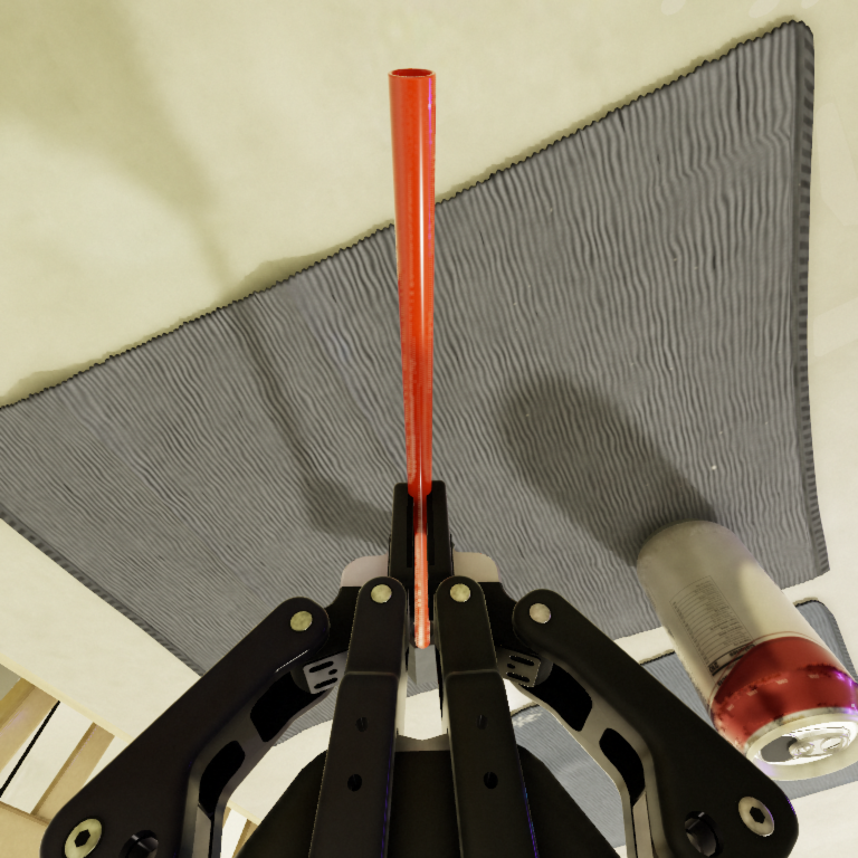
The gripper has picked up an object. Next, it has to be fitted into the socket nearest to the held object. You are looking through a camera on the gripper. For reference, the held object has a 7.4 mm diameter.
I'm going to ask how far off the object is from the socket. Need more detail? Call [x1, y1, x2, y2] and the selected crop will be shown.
[370, 580, 490, 700]
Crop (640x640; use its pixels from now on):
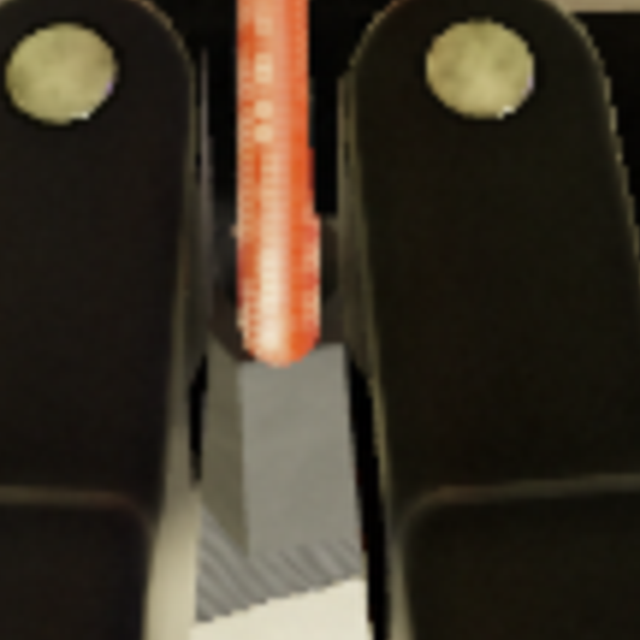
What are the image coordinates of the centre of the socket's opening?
x=279, y=260
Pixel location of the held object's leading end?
x=280, y=324
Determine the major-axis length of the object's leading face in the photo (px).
81 px
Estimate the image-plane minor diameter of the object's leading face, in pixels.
78 px
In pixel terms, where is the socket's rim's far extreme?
x=277, y=204
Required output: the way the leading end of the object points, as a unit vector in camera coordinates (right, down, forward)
[0.00, 0.70, 0.72]
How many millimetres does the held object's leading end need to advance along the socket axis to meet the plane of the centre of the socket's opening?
3.4 mm
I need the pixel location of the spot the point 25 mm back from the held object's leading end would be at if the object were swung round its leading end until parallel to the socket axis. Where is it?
x=274, y=148
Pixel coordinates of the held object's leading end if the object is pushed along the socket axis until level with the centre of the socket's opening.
x=280, y=346
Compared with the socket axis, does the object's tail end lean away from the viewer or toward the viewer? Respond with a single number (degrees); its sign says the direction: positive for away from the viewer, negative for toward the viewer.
-15
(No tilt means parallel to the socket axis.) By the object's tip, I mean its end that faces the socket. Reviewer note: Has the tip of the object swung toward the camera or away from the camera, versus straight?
The tip has swung 15° away from the camera.
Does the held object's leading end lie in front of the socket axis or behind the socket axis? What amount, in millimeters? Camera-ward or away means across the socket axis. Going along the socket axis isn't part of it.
In front, 9.2 mm
